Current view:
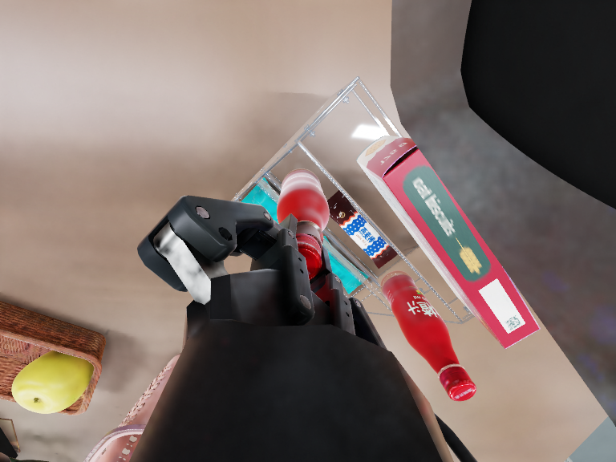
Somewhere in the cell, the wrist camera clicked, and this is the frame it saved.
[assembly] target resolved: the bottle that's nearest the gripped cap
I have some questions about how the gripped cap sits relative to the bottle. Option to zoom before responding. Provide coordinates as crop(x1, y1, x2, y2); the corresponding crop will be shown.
crop(240, 190, 340, 290)
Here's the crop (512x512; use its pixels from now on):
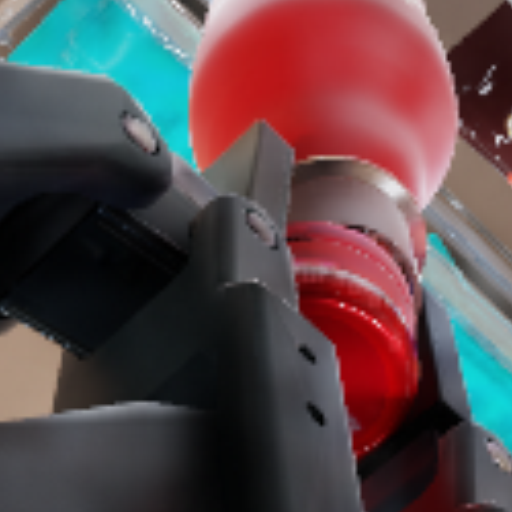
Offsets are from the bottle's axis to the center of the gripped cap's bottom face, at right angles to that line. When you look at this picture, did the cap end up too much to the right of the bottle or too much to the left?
left
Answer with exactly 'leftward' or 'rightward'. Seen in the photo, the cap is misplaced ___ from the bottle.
leftward
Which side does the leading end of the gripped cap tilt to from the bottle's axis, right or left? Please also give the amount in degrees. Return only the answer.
Right, 2.2°
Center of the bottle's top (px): x=336, y=301
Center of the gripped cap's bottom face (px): x=308, y=313
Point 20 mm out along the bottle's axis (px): x=341, y=376
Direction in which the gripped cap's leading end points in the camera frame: [-0.01, -0.39, 0.92]
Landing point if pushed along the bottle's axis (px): x=308, y=302
